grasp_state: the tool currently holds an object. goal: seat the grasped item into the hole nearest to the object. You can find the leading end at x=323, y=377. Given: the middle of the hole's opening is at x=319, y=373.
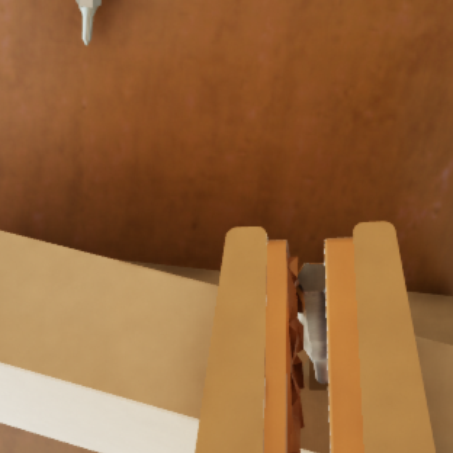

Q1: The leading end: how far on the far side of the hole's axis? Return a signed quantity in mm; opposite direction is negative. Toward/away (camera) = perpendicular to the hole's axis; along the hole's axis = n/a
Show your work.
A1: Leading end at x=323, y=377, hole at x=319, y=373
Gap along the axis ≈ 6.0 mm
Pushed straight in, it lands at x=322, y=393
Its miss has a component of 19.8 px to the near side
Scale that way ≈ 6.86 px/mm
Offset = 19.8 / 6.86 = 2.9 mm
So: -2.9

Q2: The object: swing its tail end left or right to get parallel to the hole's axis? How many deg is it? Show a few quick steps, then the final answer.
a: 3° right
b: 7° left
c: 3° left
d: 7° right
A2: Leading end at x=323, y=377
20 mm back along its center line: x=317, y=310
If it were straight, that would be at x=328, y=311
The difference has a component of 10.9 px left
At about 8.72 px/mm, that's 10.9 / 8.72 = 1.2 mm
Its tail end leans asin(1.2 / 20) = 3° that way, so its leading end points right
So: a

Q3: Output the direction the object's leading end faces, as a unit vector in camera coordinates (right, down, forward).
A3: [0.09, 0.59, 0.80]

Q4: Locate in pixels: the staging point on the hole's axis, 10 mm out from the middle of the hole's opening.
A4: x=321, y=344

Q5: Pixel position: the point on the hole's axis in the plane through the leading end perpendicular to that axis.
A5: x=320, y=356

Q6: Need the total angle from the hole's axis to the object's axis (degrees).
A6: 4
